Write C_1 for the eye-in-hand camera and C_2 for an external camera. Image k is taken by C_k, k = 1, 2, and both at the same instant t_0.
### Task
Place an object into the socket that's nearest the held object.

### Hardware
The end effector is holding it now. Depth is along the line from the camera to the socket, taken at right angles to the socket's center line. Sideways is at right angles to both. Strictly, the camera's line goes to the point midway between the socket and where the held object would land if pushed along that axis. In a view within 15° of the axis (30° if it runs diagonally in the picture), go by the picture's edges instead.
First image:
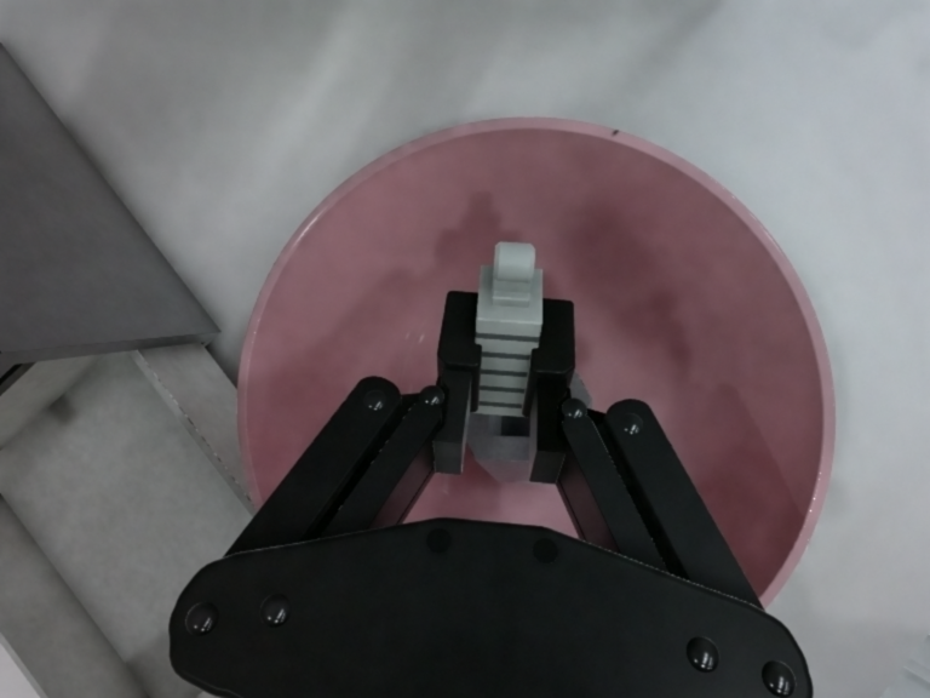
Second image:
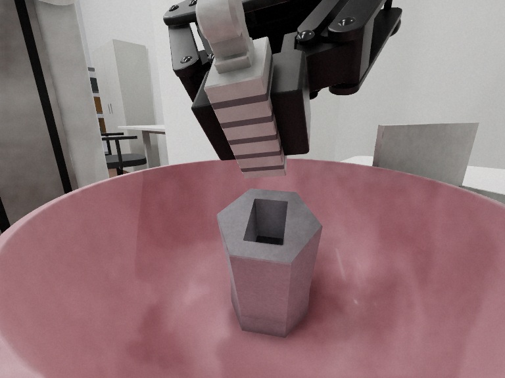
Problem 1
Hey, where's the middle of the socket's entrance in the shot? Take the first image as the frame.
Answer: (515, 396)

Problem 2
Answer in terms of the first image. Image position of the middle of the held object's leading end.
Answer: (501, 377)

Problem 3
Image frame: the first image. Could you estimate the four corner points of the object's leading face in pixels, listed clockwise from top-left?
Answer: (477, 340), (528, 344), (527, 417), (471, 413)

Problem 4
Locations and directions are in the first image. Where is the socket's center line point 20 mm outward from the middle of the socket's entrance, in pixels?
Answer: (506, 374)

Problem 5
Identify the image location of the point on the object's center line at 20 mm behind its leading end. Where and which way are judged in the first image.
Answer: (507, 319)

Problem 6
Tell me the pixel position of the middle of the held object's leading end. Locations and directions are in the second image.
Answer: (267, 150)

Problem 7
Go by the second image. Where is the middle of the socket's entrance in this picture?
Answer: (267, 219)

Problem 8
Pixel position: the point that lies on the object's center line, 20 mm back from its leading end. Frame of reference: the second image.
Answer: (248, 94)

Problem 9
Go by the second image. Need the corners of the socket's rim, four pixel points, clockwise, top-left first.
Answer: (254, 198), (287, 201), (283, 245), (242, 240)

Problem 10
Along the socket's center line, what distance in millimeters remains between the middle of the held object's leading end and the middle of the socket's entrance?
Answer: 28 mm

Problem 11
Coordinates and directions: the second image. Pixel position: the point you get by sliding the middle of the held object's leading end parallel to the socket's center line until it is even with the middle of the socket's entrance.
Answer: (268, 214)

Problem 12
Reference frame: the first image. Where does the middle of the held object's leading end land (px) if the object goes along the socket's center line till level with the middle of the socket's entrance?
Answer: (514, 406)

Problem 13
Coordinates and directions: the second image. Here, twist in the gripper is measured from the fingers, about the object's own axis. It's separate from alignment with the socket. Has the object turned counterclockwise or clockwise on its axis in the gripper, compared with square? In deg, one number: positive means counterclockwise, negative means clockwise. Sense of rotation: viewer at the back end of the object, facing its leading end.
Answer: 1

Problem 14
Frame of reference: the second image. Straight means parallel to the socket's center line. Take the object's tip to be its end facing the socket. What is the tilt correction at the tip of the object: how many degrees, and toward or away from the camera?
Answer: 18° toward the camera

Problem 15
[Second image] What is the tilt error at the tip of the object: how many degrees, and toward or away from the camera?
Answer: 18° away from the camera

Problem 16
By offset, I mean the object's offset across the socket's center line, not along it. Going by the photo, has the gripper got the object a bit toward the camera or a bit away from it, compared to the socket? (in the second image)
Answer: A bit away from the camera, 3 mm.
